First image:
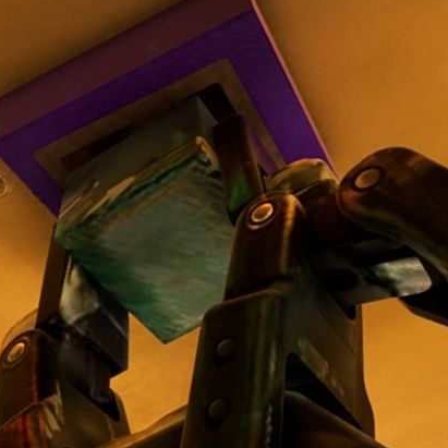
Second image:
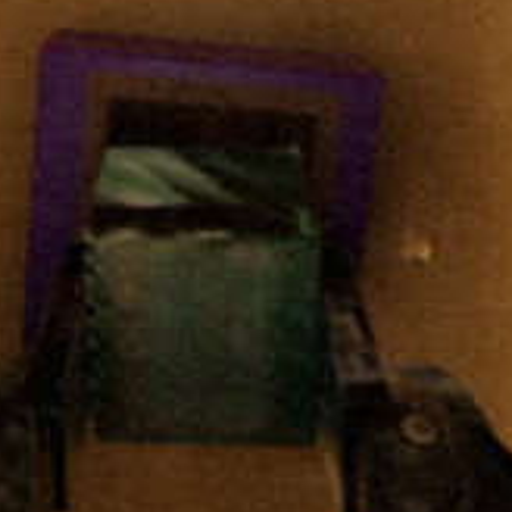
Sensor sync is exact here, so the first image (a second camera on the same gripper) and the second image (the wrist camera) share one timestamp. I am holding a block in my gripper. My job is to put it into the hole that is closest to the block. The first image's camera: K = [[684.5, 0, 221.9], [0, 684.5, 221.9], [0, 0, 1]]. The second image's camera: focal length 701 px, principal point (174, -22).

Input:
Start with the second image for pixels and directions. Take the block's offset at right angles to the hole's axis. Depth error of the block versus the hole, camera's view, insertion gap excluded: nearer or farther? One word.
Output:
farther
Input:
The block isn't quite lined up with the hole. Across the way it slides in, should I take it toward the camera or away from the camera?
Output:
toward
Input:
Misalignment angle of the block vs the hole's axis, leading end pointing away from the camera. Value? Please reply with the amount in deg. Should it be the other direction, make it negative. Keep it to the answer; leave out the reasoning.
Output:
-7
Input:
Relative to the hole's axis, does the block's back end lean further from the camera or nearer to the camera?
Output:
further
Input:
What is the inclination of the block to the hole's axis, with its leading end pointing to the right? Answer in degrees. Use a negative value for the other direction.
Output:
2
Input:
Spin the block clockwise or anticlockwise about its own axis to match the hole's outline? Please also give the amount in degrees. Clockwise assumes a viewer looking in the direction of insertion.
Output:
6° clockwise
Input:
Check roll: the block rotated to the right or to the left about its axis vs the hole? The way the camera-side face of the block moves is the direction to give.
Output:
left
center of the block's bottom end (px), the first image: (177, 191)
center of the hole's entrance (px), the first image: (181, 184)
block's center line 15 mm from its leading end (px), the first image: (179, 226)
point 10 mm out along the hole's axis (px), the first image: (185, 210)
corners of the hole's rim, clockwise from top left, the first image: (58, 159), (217, 80), (291, 207), (152, 268)
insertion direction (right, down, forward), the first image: [-0.13, -0.68, 0.72]
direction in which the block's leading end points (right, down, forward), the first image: [-0.09, -0.58, 0.81]
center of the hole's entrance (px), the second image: (204, 214)
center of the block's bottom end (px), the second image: (205, 237)
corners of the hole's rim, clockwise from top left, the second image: (108, 95), (321, 114), (298, 328), (92, 309)
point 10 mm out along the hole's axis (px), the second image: (205, 236)
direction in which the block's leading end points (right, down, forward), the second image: [0.05, -0.23, 0.97]
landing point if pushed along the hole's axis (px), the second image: (204, 225)
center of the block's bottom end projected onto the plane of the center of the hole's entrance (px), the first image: (175, 178)
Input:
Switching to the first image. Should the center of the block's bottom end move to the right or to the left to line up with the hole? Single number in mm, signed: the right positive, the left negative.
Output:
1.2
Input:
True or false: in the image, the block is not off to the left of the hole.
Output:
False
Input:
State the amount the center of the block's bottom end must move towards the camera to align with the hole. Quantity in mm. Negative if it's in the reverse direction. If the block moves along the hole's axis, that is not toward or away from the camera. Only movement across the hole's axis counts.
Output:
-2.2
